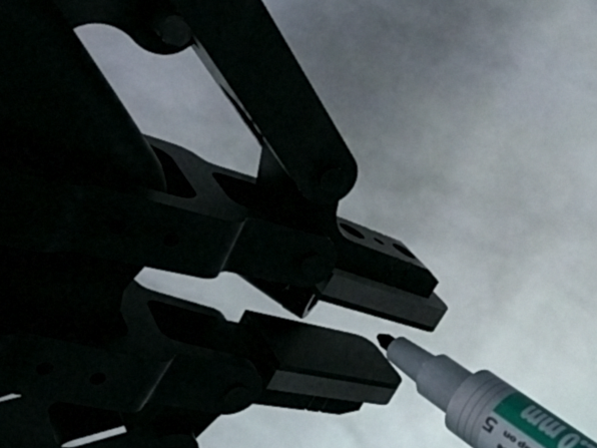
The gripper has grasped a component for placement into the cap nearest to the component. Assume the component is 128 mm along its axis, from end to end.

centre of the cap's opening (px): x=320, y=291
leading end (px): x=378, y=335
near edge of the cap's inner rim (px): x=317, y=289
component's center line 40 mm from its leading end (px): x=497, y=419
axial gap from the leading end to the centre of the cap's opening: 18.1 mm
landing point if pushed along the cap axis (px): x=316, y=297
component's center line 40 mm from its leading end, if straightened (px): x=513, y=419
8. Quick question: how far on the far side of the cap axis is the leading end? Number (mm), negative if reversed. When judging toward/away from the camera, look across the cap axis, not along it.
0.0
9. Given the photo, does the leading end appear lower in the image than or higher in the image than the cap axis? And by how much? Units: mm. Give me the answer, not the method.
lower, 1.7 mm
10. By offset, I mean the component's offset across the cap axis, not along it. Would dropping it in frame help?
No
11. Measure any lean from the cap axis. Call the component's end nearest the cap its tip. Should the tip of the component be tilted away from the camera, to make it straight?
No
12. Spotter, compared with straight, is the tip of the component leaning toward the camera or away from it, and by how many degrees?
Away from the camera, 33°
